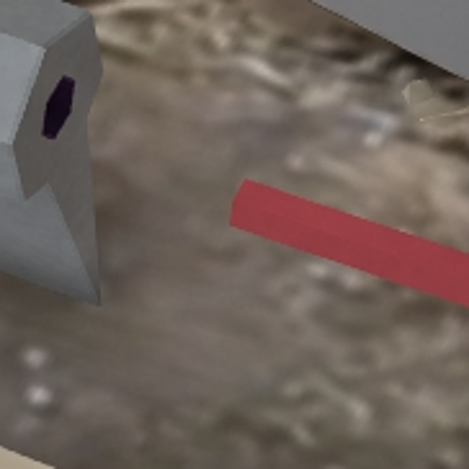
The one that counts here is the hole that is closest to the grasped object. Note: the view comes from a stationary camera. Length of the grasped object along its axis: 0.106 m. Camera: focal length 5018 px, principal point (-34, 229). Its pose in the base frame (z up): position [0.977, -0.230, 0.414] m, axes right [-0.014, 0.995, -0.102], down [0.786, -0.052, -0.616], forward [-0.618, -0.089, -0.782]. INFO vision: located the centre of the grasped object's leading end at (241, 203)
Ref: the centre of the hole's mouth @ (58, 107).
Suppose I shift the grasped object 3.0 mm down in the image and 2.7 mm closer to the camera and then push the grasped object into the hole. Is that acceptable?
Not yet. That move goes the wrong way. Shift the grasped object 3.0 mm up in the image and 2.7 mm closer to the camera. Then guide it straight in.
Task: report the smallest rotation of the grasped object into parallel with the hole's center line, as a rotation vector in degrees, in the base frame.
[-1, 0, -1]
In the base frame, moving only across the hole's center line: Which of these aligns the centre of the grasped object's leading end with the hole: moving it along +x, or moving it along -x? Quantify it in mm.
-x, 0.8 mm
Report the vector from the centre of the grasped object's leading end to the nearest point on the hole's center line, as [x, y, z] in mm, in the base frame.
[-0.8, 0.4, 4.0]
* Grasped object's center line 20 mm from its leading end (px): (414, 262)
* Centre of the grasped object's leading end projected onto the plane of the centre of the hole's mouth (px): (57, 137)
